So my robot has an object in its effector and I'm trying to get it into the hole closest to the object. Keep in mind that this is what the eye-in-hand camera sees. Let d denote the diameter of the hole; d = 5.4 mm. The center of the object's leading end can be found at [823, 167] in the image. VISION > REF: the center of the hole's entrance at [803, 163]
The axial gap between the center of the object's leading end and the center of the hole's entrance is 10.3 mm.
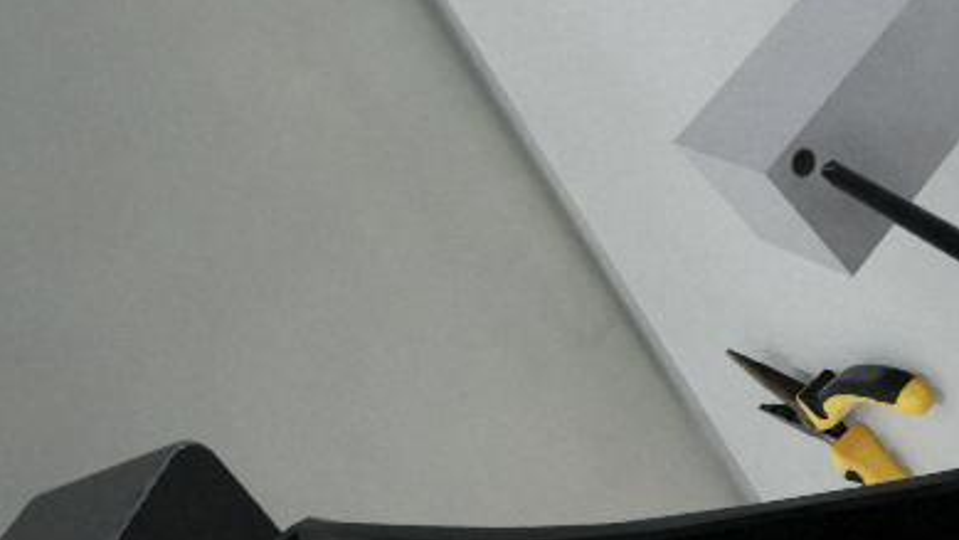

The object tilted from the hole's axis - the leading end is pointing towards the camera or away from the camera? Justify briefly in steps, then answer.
If it were straight, the object would be seen about 39° from end-on
It's seen about 30° from end-on
Its rear end leans 39 - 30 = 9° towards the camera, so its leading end points away from the camera
Answer: Away
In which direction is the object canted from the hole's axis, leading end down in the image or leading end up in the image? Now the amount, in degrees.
Up, 6°
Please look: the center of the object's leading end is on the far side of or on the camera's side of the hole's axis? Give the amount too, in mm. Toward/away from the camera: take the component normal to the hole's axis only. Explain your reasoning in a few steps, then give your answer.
Leading end at [823, 167], hole at [803, 163]
Gap along the axis ≈ 10.3 mm
Pushed straight in, it lands at [791, 156]
Its miss has a component of 13.1 px towards the camera
Scale that way ≈ 4.12 px/mm
Offset = 13.1 / 4.12 = 3.2 mm
Answer: Camera's side, 3.2 mm
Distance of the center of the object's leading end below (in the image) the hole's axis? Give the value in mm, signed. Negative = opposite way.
-0.4
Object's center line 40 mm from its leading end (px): [932, 229]
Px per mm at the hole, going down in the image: 5.2
